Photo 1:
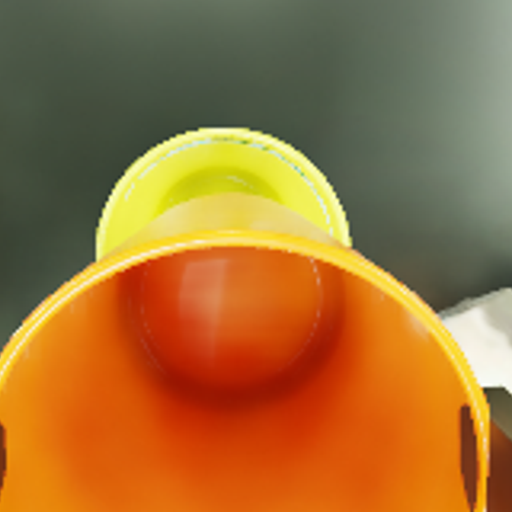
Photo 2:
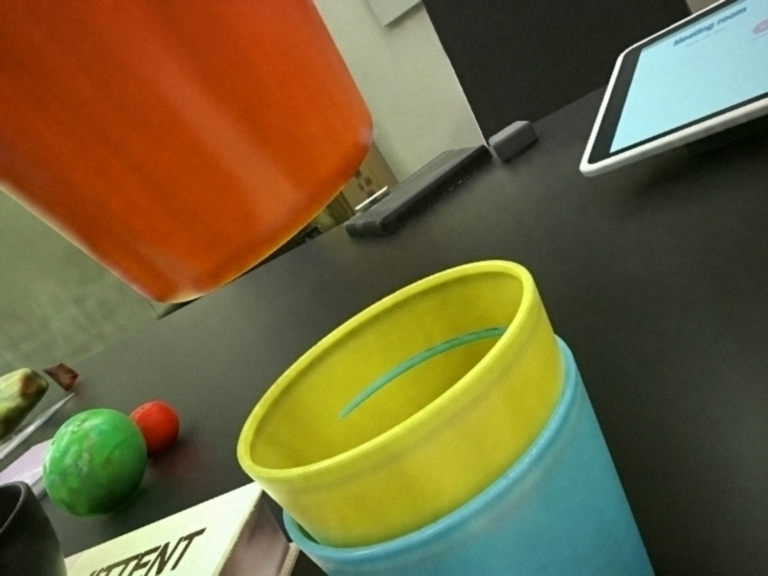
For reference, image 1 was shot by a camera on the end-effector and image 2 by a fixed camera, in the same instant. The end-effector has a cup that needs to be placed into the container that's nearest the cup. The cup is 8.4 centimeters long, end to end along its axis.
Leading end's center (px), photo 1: (230, 299)
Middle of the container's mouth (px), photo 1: (223, 255)
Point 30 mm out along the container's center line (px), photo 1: (225, 266)
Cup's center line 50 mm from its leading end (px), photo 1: (231, 387)
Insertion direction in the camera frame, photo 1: [-0.04, 0.01, 1.00]
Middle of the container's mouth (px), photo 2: (378, 352)
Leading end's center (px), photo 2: (272, 218)
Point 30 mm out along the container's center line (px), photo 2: (307, 244)
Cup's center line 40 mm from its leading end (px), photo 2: (128, 47)
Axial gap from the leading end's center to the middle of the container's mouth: 39.2 mm
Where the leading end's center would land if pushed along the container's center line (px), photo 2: (372, 368)
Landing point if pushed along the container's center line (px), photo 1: (227, 279)
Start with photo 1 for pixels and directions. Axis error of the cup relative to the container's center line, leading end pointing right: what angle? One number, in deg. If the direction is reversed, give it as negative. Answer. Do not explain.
0.8
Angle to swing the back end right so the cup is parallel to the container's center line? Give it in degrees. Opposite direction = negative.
0.8
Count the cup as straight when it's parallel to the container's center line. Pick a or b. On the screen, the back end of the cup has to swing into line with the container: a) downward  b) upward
b
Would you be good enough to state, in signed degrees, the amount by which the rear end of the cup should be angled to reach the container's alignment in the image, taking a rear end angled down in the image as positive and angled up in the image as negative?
-10.2°
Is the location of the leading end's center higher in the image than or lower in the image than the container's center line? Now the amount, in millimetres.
Lower, 7.2 mm
